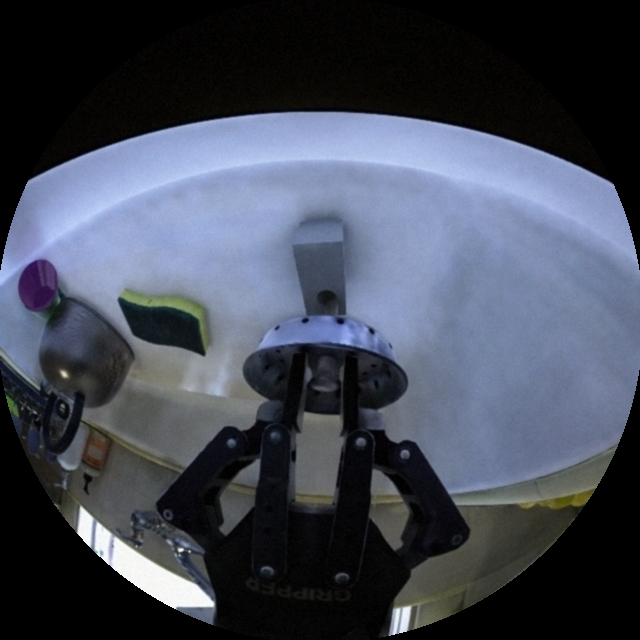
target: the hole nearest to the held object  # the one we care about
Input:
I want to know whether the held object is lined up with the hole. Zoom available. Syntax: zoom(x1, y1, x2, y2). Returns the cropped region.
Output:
zoom(290, 260, 390, 360)
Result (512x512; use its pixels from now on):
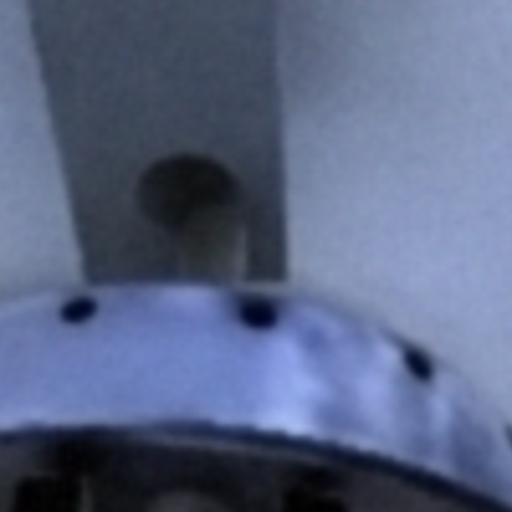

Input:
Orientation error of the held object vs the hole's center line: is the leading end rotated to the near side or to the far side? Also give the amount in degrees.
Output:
near side, 1 deg

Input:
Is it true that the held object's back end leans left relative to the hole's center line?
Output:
yes

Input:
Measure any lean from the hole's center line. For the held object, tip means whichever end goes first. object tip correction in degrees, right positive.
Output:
-2

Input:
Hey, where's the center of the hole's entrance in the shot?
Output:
(188, 195)

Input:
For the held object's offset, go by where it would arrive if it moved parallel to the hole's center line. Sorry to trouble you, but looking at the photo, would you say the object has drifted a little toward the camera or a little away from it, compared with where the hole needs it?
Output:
away

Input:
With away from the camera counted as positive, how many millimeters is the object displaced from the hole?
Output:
2.1 mm

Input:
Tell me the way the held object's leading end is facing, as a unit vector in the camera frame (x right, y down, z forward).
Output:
[0.10, -0.75, 0.66]

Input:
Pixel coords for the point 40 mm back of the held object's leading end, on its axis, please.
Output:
(191, 483)

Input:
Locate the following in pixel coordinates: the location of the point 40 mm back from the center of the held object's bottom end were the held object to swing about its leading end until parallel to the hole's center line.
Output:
(205, 479)

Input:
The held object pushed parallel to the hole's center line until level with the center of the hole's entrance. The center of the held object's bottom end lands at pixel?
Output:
(216, 209)

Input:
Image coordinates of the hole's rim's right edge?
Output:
(241, 198)

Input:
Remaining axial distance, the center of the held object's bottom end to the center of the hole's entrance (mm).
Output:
2.3 mm

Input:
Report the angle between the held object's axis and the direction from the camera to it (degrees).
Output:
44 deg

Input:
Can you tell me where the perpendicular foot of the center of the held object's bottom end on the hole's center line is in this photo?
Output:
(187, 207)
